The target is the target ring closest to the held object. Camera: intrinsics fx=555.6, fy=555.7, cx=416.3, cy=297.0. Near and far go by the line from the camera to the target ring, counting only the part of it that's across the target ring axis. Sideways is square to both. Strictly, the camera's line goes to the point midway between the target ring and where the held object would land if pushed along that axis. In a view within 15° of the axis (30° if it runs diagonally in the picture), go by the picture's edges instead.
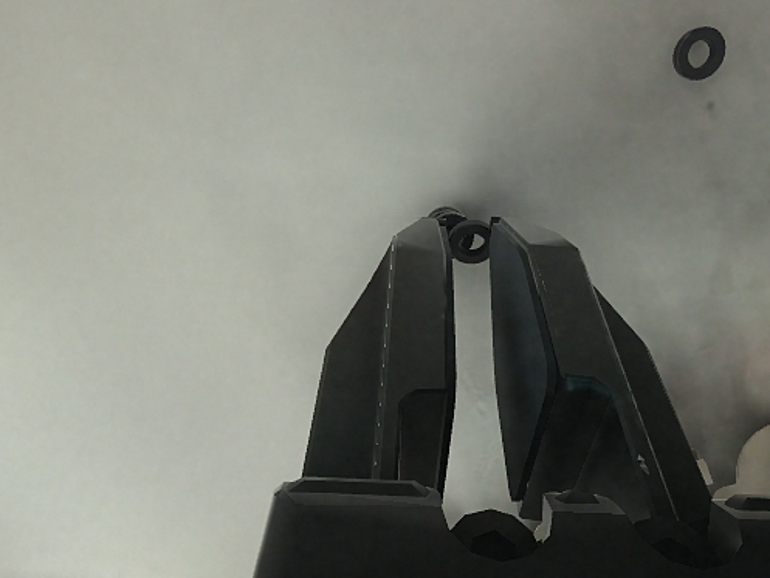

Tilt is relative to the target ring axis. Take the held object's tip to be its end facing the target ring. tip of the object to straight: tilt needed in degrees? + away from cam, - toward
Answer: +14°
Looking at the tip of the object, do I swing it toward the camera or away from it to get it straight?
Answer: Away
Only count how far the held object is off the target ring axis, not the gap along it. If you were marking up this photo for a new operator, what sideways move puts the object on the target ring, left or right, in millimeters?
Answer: Left, 3.6 mm
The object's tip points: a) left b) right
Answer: b
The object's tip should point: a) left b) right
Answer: a
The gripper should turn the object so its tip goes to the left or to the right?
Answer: So the tip goes to the left.
